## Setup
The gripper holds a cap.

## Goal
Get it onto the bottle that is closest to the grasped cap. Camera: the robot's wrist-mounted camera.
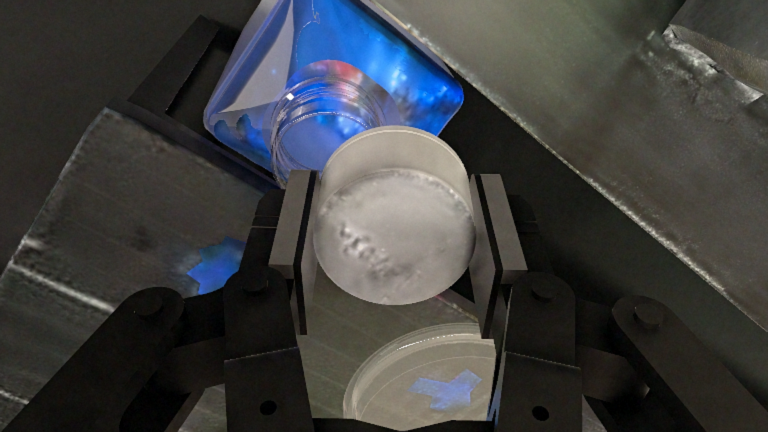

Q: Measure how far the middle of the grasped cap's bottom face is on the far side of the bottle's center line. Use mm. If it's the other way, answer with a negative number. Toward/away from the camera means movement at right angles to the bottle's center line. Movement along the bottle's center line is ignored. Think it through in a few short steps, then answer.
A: Leading end at [394, 195], bottle at [328, 164]
Gap along the axis ≈ 17.7 mm
Pushed straight on, it lands at [387, 166]
Its miss has a component of 10.4 px away from the camera
Scale that way ≈ 3.06 px/mm
Offset = 10.4 / 3.06 = 3.4 mm
=> 3.4
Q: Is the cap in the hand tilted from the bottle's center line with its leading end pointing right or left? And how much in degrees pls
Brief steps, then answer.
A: Leading end at [394, 195]
20 mm back along its center line: [394, 235]
If it were straight, that would be at [403, 234]
The difference has a component of 9.2 px left
At about 4.14 px/mm, that's 9.2 / 4.14 = 2.2 mm
Its tail end leans asin(2.2 / 20) = 6° that way, so its leading end points right
=> right, 6 degrees
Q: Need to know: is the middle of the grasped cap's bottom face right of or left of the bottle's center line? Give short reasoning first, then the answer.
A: Leading end at [394, 195], bottle at [328, 164]
Gap along the axis ≈ 17.7 mm
Pushed straight on, it lands at [387, 166]
Its miss has a component of 57.7 px right
Scale that way ≈ 3.39 px/mm
Offset = 57.7 / 3.39 = 17.0 mm
=> right
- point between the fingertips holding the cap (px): [394, 212]
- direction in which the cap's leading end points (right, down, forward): [0.01, -0.52, 0.86]
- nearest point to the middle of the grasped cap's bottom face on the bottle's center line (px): [329, 192]
